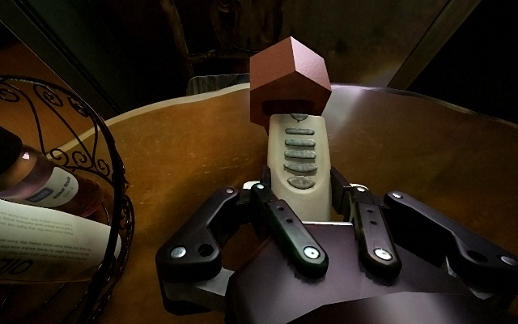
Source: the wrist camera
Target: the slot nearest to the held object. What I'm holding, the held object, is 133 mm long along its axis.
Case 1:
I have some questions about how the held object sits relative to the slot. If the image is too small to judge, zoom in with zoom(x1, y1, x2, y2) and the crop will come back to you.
zoom(160, 70, 380, 290)
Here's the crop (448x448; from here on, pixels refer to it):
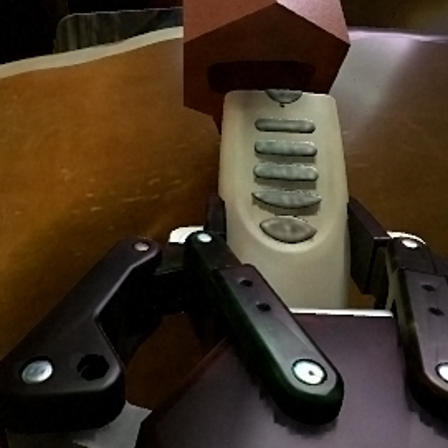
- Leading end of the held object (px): (277,102)
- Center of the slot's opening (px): (260,79)
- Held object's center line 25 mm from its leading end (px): (279,151)
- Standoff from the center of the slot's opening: 19 mm
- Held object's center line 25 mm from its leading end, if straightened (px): (283,149)

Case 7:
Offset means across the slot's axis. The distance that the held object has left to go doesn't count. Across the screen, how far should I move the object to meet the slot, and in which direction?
7 mm to the left

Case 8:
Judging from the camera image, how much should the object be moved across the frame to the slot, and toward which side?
7 mm toward the left

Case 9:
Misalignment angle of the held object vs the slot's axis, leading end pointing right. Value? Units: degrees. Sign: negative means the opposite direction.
5

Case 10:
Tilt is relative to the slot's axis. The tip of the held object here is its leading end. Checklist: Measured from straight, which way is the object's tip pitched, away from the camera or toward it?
The tip is pitched 4° toward the camera.

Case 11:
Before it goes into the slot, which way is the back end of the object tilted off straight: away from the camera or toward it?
The back end is tilted 4° away from the camera.

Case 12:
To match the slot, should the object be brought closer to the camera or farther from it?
Farther

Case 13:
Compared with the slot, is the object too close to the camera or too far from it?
Too close
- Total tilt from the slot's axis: 6°
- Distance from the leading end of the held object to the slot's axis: 8 mm
